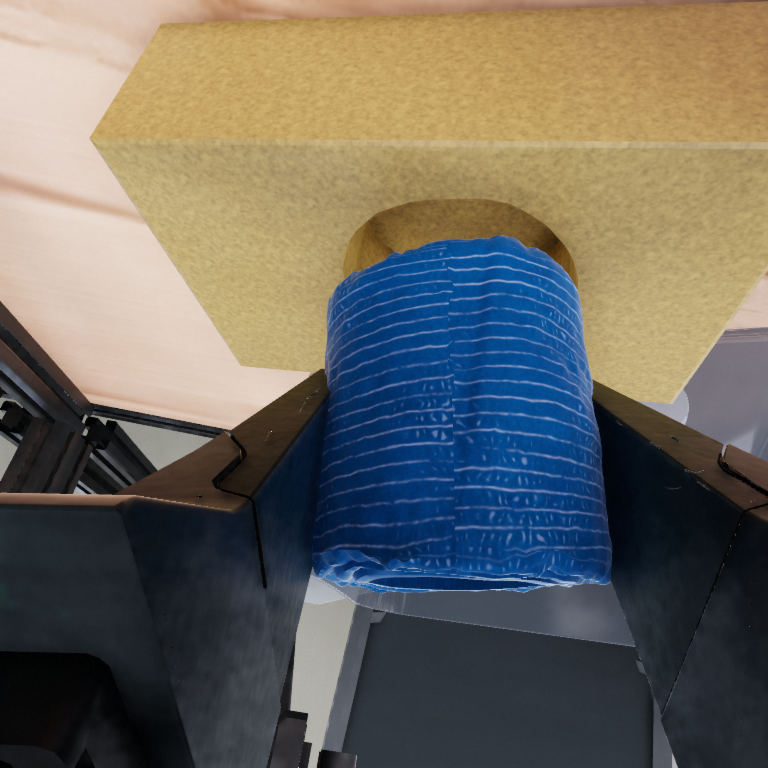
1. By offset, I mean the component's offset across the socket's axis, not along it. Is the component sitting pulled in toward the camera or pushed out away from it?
Pulled in toward the camera, 6.1 mm.

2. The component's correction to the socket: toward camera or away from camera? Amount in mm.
Away from camera, 6.1 mm.

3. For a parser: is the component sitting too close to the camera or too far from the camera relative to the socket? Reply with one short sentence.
It is too close to the camera.

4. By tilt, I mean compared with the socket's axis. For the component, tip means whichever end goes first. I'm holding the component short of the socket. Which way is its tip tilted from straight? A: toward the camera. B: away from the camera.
A

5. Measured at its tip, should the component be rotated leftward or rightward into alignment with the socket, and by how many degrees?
Rightward, 8°
